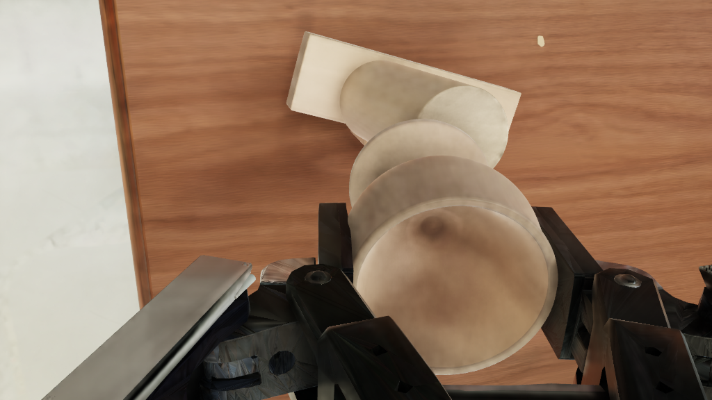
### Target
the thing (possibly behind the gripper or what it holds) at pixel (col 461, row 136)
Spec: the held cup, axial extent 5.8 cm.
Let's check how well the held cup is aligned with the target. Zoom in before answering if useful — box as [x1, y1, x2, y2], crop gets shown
[210, 40, 530, 360]
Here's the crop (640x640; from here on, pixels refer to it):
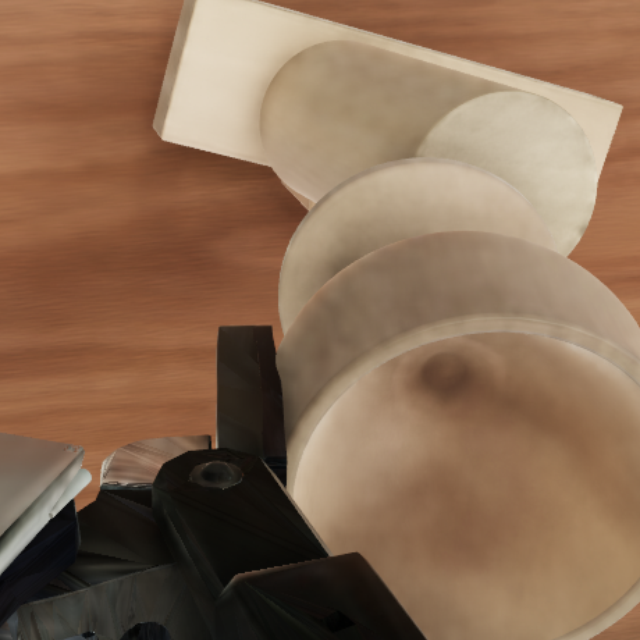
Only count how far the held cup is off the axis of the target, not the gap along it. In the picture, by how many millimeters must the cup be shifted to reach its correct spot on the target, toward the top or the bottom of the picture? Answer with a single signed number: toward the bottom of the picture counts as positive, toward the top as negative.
-11.7 mm
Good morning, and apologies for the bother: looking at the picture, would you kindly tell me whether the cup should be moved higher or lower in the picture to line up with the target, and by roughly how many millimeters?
Higher, by 11.7 mm
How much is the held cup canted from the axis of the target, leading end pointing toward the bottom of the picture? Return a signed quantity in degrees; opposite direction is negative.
-8
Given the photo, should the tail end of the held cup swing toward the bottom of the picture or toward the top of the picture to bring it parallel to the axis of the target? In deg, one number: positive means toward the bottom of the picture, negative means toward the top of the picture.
-8
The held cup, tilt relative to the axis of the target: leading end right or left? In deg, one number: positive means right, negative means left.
10
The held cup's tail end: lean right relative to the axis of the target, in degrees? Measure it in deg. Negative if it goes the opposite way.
-10
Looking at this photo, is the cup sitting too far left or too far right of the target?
It's sitting too far left.
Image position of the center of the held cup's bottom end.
[417, 287]
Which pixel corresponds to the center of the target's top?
[502, 192]
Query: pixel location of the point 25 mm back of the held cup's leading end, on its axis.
[441, 366]
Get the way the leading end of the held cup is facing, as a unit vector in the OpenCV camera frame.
[-0.04, -0.44, 0.90]
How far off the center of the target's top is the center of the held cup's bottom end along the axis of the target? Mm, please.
8.0 mm
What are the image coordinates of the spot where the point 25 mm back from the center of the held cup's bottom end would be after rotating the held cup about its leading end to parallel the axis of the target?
[476, 340]
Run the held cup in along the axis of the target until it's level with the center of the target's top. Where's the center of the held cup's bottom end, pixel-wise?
[401, 272]
